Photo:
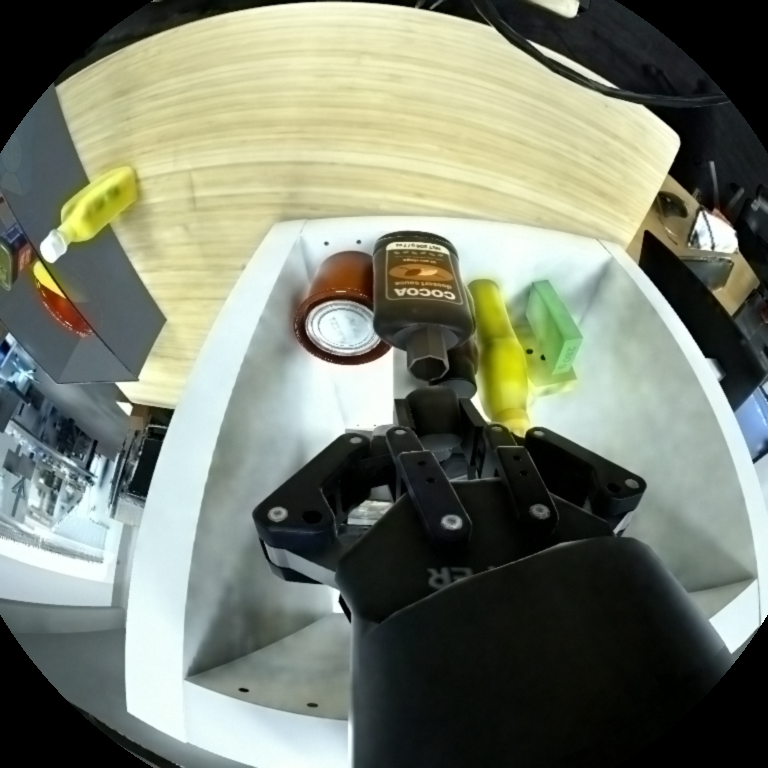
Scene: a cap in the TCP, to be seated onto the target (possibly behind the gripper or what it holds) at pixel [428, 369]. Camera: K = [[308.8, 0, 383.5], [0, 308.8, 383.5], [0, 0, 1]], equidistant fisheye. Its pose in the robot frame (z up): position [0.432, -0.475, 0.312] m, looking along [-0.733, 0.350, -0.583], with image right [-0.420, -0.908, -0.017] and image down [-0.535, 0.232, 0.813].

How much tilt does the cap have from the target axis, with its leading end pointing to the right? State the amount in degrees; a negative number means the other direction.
-1
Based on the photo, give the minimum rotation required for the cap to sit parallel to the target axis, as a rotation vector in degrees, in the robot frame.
[0, 5, 0]
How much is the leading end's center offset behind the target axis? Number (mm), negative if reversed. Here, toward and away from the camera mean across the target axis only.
0
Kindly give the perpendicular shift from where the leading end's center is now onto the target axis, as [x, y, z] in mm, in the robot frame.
[0.1, 0.1, 0.0]
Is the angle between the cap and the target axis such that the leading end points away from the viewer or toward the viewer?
Toward
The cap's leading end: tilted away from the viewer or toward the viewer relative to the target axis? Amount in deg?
Toward, 4°
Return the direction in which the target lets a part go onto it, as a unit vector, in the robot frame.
[0.00, 0.00, -1.00]
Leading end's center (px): (431, 399)
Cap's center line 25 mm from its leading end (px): (435, 441)
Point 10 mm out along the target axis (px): (429, 382)
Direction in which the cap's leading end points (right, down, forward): [-0.02, -0.85, 0.52]
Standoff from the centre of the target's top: 21 mm
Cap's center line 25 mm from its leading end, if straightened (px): (433, 439)
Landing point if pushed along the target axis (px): (428, 369)
